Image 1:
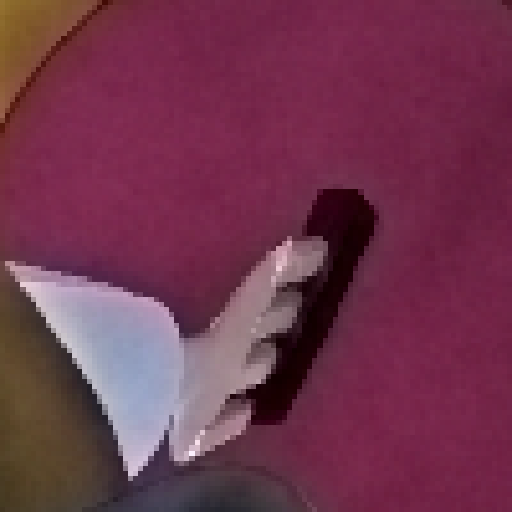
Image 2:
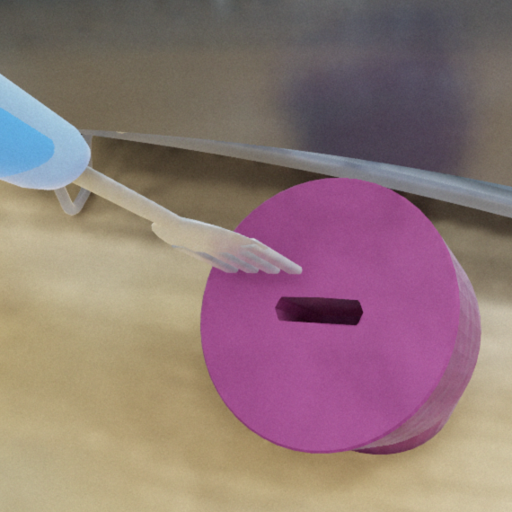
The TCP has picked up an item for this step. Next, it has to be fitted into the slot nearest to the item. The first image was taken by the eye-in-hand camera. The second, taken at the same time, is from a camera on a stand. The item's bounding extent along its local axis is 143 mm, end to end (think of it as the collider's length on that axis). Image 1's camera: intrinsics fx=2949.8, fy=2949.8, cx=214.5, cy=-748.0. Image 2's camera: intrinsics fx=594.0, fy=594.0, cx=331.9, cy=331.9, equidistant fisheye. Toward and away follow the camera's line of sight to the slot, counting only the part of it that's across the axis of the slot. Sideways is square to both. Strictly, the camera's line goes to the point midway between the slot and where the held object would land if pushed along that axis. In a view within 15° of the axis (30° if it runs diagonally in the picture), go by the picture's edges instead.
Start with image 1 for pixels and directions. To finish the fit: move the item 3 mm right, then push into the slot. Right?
Not yet. That move goes the wrong way. Move the item 3 mm left. Then push it straight in.
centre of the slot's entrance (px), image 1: [303, 305]
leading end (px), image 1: [278, 334]
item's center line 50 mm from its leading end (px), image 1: [136, 387]
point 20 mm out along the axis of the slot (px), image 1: [261, 315]
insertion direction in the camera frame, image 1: [0.21, 0.29, 0.93]
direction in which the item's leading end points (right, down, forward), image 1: [0.22, 0.27, 0.94]
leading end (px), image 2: [263, 270]
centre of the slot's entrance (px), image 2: [317, 310]
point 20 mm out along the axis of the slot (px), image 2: [280, 293]
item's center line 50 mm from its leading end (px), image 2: [93, 183]
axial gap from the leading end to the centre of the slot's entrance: 28 mm
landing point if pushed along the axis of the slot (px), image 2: [317, 297]
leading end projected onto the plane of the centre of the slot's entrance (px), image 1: [335, 318]
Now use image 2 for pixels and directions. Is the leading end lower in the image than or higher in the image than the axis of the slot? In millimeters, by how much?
higher, 3 mm
